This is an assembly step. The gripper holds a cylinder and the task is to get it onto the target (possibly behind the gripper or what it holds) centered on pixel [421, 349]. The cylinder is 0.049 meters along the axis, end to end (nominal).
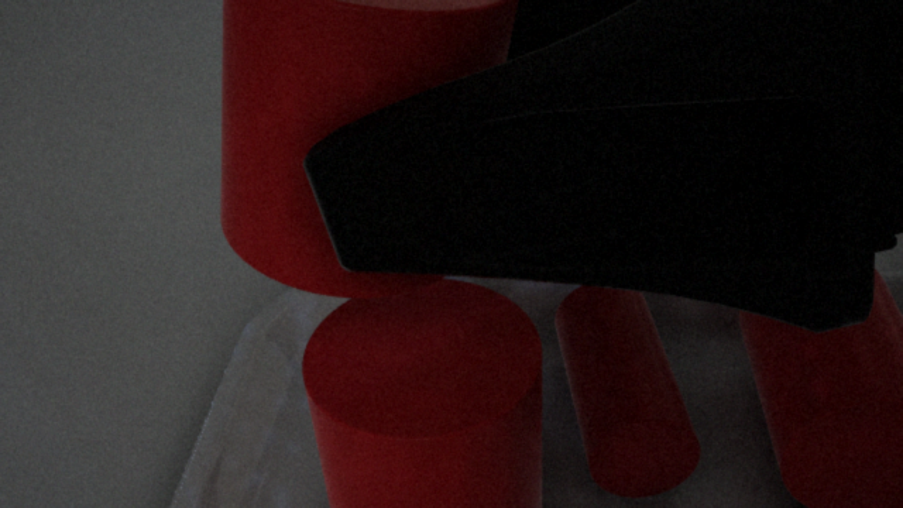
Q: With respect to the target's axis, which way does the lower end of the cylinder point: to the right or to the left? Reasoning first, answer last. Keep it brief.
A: Lower end at (347, 222)
30 mm back along its center line: (363, 70)
If it were straight, that would be at (324, 69)
The difference has a component of 38.6 px to the right
At about 6.15 px/mm, that's 38.6 / 6.15 = 6.3 mm
Its top leans asin(6.3 / 30) = 12° that way, so its lower end points to the left
=> left
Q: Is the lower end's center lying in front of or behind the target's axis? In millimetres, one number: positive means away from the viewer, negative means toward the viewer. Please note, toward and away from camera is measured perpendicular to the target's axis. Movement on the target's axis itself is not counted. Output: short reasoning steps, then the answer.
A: Lower end at (347, 222), target at (421, 349)
Gap along the axis ≈ 22.5 mm
Pushed straight on, it lands at (361, 317)
Its miss has a component of 39.4 px away from the viewer
Scale that way ≈ 3.36 px/mm
Offset = 39.4 / 3.36 = 11.7 mm
=> 11.7
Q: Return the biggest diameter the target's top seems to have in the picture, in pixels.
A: 241
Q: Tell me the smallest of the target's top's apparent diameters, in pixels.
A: 160
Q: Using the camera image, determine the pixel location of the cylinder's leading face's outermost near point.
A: (353, 300)
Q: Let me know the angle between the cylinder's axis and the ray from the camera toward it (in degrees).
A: 56
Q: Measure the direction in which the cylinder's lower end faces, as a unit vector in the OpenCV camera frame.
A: [-0.15, 0.81, 0.57]
